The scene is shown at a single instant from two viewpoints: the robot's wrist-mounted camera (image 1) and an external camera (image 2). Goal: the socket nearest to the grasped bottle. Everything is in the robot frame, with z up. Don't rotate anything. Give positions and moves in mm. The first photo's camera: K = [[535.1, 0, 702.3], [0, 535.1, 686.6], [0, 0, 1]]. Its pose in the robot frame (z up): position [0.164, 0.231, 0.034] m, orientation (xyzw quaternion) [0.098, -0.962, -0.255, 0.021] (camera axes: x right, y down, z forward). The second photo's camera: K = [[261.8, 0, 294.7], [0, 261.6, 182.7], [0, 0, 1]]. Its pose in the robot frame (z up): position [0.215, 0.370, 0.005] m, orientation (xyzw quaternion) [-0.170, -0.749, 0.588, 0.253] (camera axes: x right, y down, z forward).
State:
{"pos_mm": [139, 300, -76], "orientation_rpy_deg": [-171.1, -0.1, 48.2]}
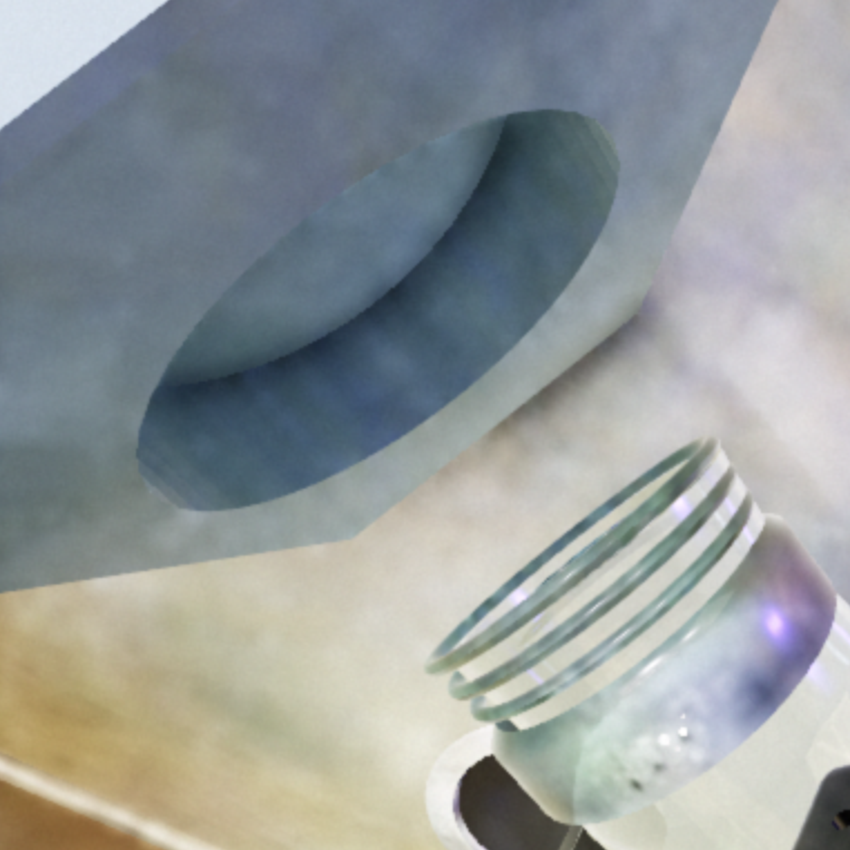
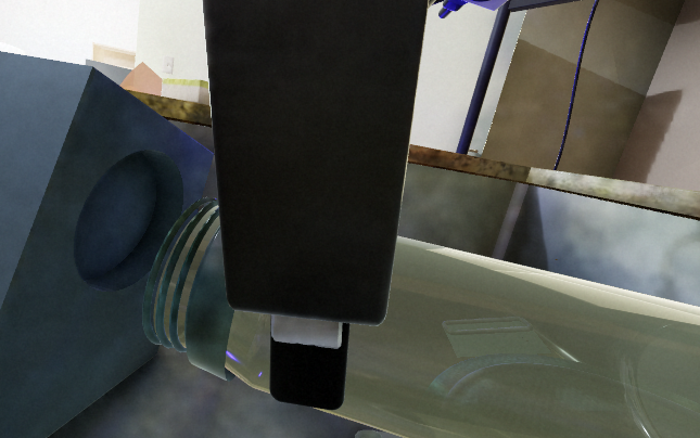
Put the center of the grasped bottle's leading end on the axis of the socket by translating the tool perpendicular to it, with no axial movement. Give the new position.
[135, 296, -63]
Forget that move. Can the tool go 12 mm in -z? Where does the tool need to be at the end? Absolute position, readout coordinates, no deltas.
[139, 300, -88]
